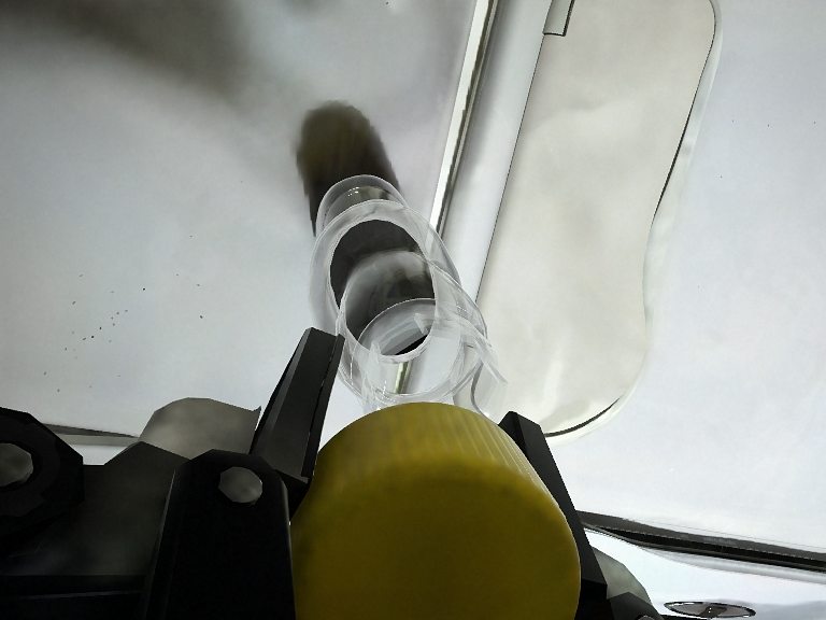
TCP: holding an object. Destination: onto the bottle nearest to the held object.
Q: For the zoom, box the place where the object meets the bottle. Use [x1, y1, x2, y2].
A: [60, 110, 570, 620]
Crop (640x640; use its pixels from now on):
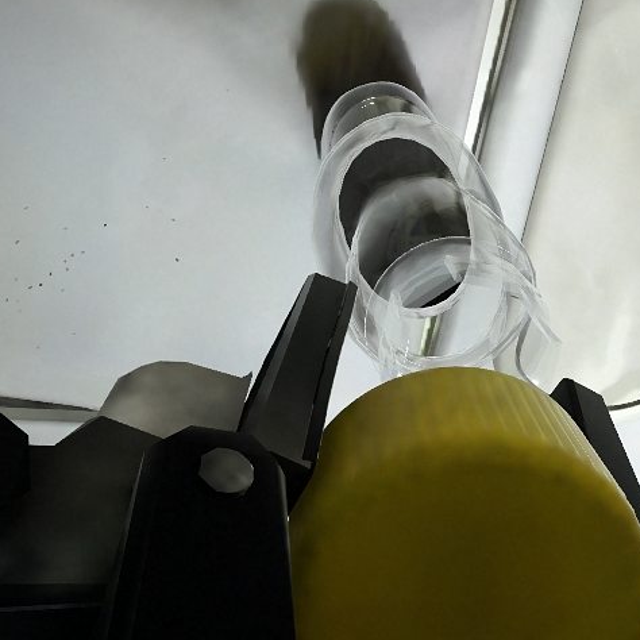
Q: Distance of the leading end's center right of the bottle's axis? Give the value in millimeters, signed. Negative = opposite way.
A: -9.3
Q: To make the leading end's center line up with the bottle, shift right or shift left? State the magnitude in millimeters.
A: Right, 9.3 mm
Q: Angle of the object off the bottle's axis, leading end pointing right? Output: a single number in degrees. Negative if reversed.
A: -0.4
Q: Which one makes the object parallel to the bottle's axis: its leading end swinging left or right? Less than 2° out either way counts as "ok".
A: ok
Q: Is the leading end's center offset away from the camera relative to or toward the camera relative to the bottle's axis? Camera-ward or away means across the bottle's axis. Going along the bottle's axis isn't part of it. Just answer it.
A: Away
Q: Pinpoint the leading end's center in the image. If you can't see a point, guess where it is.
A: [448, 511]
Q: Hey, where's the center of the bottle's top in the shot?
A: [472, 361]
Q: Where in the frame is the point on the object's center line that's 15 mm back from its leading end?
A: [472, 609]
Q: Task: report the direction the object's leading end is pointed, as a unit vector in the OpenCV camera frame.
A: [-0.13, -0.20, 0.97]
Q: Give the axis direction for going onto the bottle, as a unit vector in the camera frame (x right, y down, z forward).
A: [-0.13, -0.20, 0.97]
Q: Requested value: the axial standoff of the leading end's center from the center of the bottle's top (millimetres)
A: 30.5 mm
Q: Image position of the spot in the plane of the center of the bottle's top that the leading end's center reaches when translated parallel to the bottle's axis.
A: [422, 398]
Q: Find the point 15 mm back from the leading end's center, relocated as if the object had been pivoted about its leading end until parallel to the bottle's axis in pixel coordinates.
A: [470, 609]
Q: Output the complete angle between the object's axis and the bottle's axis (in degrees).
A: 0.4°
